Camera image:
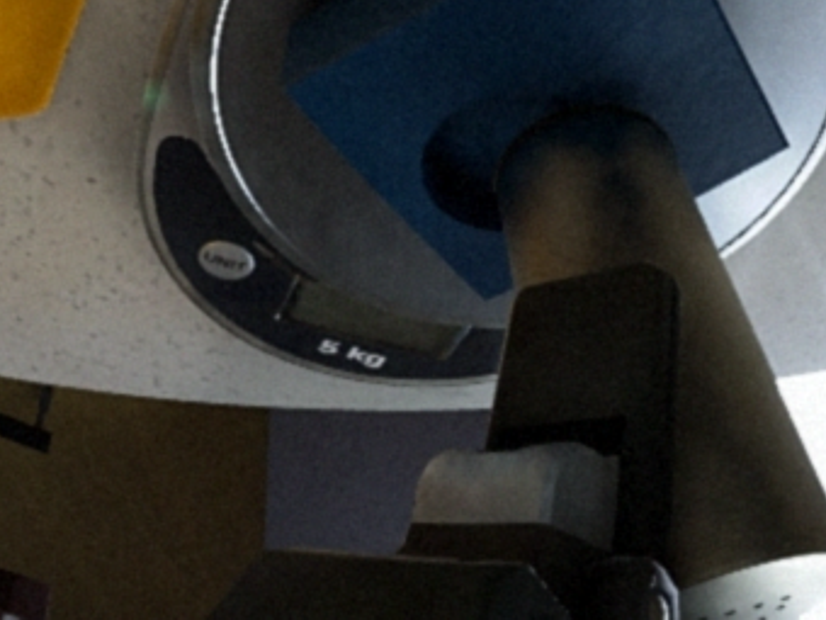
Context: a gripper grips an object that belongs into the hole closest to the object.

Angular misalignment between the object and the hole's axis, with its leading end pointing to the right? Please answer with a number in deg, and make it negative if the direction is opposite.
0
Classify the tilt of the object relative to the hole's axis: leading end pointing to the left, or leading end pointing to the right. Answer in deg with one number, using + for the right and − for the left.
0
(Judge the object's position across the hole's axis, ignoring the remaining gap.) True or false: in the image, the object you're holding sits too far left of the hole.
False
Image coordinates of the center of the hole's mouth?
(515, 165)
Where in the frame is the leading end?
(585, 176)
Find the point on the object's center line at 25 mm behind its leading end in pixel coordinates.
(618, 280)
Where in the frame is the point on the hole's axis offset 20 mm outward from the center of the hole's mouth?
(531, 243)
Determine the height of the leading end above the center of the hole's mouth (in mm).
8 mm
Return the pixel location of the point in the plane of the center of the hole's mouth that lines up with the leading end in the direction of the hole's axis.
(576, 146)
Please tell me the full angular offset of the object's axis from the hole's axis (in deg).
1 deg
